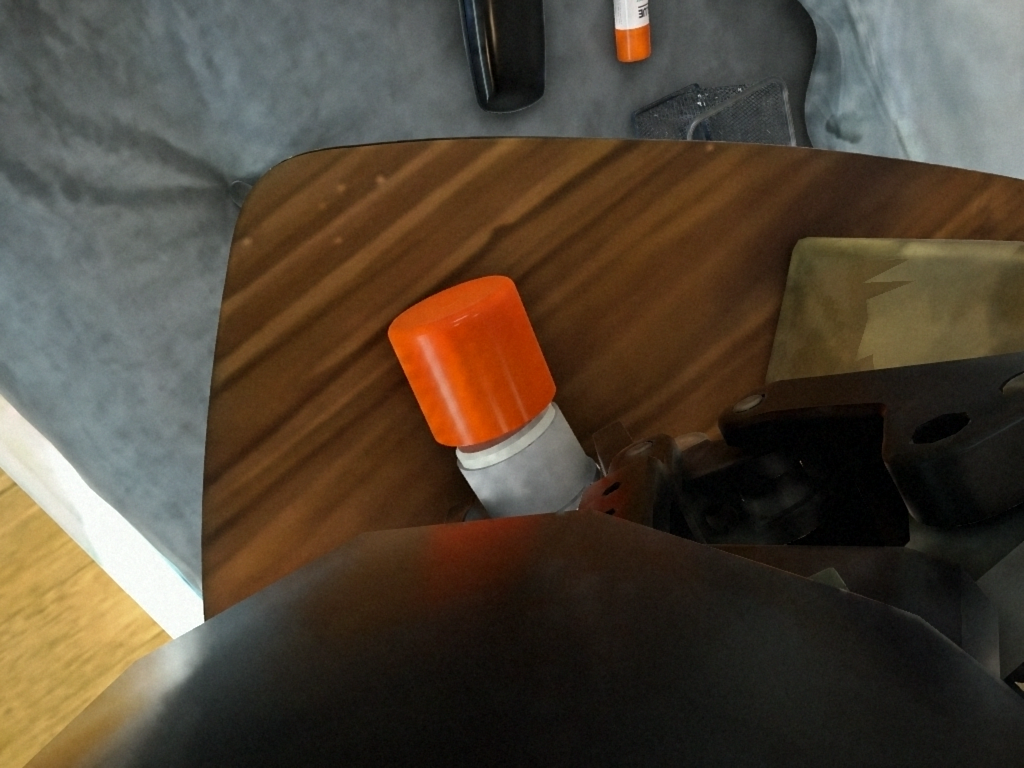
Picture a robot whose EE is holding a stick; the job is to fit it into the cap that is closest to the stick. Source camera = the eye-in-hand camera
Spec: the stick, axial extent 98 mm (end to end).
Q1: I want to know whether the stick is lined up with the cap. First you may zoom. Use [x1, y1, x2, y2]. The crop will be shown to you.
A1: [400, 330, 620, 550]
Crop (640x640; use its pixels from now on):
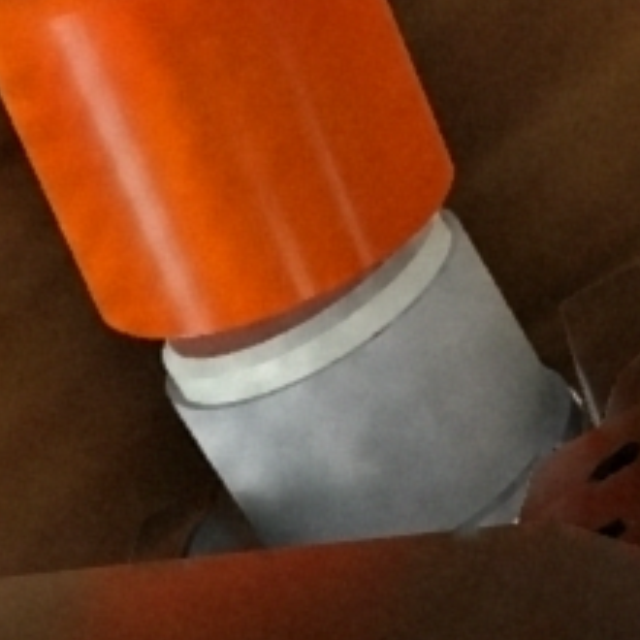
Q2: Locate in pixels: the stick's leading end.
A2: [289, 268]
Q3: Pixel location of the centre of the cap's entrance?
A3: [277, 236]
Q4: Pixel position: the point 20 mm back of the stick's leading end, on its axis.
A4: [423, 484]
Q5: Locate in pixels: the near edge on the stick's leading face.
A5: [311, 321]
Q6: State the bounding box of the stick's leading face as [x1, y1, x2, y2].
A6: [154, 177, 426, 365]
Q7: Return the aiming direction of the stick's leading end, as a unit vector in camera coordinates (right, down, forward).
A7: [-0.49, -0.82, -0.30]
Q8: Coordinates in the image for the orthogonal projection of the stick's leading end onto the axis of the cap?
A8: [290, 267]
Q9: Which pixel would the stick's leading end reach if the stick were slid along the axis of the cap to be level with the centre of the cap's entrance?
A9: [276, 237]
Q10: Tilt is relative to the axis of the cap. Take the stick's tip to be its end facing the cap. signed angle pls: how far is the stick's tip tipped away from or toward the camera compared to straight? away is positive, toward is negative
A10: +2°
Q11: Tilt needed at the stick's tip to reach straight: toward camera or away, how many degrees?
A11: Toward, 2°
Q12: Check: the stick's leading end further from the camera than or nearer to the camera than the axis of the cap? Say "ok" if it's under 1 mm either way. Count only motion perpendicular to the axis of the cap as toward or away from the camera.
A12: ok
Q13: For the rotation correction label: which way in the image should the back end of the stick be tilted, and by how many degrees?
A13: Left, 8°
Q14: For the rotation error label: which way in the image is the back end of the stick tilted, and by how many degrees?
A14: Right, 8°
